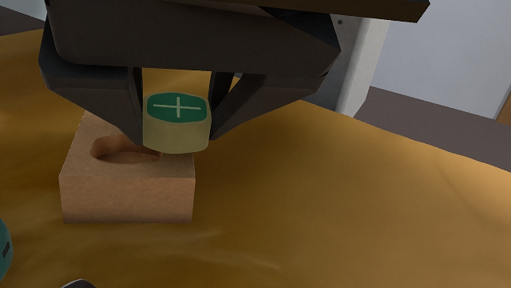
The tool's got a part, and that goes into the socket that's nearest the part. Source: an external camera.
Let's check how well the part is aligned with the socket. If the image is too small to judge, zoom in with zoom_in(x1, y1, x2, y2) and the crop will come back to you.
zoom_in(60, 8, 340, 288)
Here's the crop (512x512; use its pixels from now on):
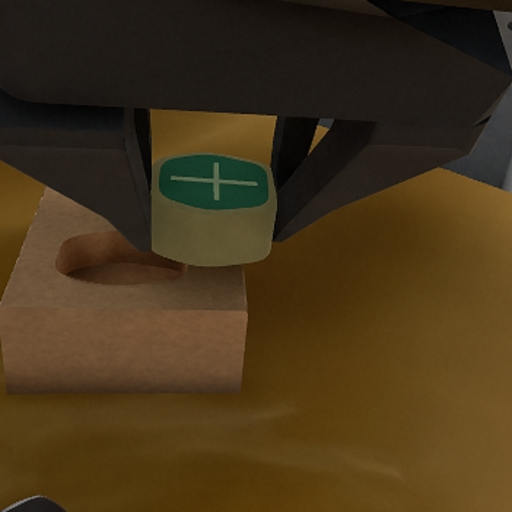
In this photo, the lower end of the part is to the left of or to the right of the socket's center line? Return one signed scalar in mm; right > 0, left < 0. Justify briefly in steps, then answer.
Lower end at [209, 232], socket at [123, 256]
Gap along the axis ≈ 7.5 mm
Pushed straight in, it lands at [208, 257]
Its miss has a component of 84.4 px right
Scale that way ≈ 4.11 px/mm
Offset = 84.4 / 4.11 = 20.5 mm
Answer: 20.5
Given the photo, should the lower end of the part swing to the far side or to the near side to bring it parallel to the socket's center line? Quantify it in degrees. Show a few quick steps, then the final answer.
Lower end at [209, 232]
10 mm back along its center line: [212, 201]
If it were straight, that would be at [212, 196]
The difference has a component of 3.9 px to the near side
At about 1.93 px/mm, that's 3.9 / 1.93 = 2.0 mm
Its tail end leans asin(2.0 / 10) = 12° that way, so its lower end points to the far side
Answer: Near side, 12 deg
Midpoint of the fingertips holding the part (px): [211, 225]
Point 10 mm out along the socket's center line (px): [123, 221]
